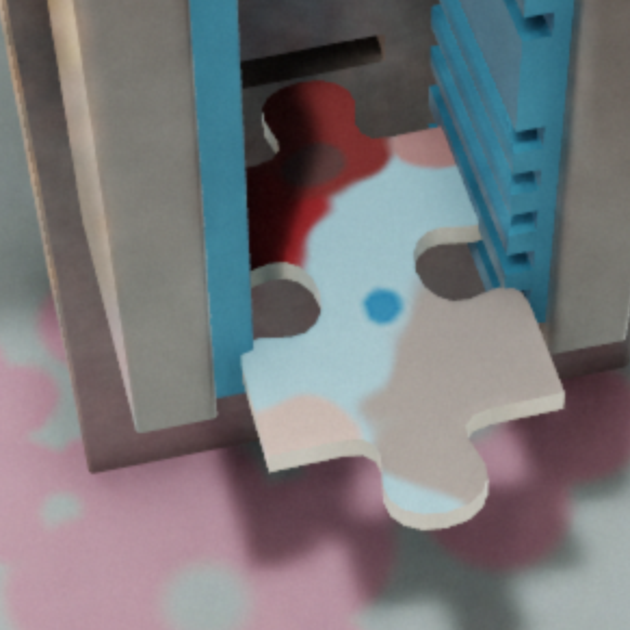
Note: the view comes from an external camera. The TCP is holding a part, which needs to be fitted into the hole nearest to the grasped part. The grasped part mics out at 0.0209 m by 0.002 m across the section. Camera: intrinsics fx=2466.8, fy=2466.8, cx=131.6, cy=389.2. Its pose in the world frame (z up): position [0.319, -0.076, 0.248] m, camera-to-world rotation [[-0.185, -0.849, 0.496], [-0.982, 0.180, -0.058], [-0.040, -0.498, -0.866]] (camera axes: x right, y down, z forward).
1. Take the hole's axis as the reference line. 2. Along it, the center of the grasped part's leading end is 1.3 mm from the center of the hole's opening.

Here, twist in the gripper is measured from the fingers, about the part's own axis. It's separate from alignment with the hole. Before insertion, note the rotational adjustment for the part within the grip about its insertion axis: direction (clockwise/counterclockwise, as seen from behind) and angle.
Clockwise, 1.8°
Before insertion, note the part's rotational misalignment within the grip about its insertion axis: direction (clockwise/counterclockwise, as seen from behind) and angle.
Counterclockwise, 1.8°
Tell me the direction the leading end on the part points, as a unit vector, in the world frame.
[0.99, 0.02, -0.15]
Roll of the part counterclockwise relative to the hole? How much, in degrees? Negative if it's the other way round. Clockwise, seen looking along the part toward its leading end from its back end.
-0.2
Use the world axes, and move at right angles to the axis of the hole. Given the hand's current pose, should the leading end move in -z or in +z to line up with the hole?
+z
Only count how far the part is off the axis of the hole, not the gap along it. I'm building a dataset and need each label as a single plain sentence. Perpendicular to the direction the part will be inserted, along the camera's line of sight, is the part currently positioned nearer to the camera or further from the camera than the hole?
It is positioned further from the camera.
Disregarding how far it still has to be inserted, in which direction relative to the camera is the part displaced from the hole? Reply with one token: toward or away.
away
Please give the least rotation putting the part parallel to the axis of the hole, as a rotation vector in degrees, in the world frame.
[0, -9, -1]
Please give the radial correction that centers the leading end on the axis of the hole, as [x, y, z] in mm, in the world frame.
[0.0, 4.2, 1.4]
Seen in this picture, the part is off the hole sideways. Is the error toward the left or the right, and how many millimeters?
Toward the right, 3.9 mm
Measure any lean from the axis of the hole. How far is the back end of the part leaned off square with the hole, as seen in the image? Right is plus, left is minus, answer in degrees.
2.3°
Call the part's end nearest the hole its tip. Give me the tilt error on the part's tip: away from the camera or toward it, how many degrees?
Away from the camera, 8.5°
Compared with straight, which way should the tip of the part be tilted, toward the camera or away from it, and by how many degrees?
Toward the camera, 8.5°
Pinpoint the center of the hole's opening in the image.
(242, 75)
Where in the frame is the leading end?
(299, 89)
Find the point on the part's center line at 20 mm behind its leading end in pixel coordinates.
(364, 279)
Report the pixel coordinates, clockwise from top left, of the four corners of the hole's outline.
(98, 89), (385, 33), (384, 61), (102, 116)
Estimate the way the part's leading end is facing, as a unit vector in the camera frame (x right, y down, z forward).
[-0.19, -0.76, 0.62]
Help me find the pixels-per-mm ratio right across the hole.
13.0
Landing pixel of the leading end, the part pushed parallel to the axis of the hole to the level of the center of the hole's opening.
(296, 76)
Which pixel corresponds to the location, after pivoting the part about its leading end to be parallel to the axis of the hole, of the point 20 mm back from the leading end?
(359, 305)
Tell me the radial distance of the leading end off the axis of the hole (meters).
0.0044
